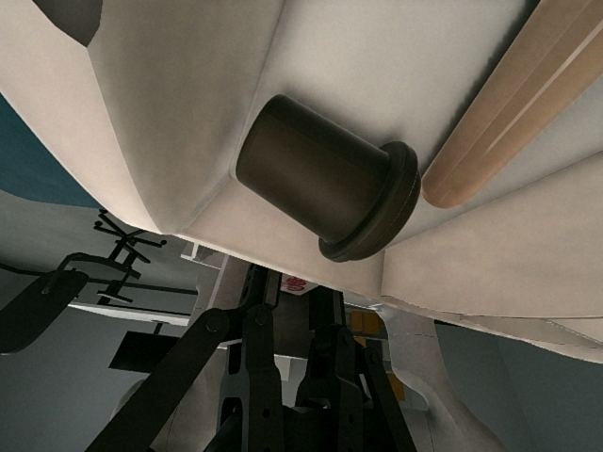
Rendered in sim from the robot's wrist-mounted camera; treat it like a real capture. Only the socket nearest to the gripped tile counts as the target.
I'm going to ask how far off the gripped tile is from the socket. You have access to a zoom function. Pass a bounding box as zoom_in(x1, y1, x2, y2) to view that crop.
zoom_in(220, 240, 320, 340)
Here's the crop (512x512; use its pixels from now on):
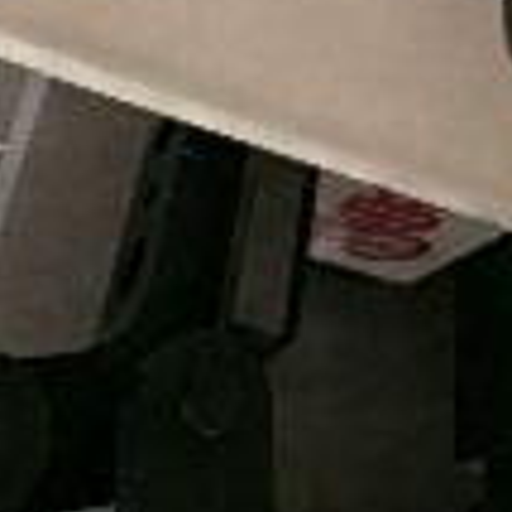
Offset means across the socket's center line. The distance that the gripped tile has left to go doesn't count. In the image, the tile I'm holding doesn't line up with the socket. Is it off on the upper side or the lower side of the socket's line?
lower
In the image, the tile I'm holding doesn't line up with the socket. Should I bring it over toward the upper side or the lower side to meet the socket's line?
upper
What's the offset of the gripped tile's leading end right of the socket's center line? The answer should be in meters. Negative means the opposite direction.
-0.001
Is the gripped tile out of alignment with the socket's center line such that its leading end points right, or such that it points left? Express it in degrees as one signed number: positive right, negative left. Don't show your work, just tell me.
-4.8
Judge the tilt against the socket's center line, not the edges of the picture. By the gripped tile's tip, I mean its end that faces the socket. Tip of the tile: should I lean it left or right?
Right.
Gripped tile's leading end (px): (317, 185)
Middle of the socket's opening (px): (317, 181)
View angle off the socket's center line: 27.9°
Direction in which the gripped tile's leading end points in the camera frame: [-0.54, 0.51, 0.67]
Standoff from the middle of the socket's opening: 0.002 m
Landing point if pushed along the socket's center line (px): (311, 189)
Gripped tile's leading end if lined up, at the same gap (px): (323, 177)
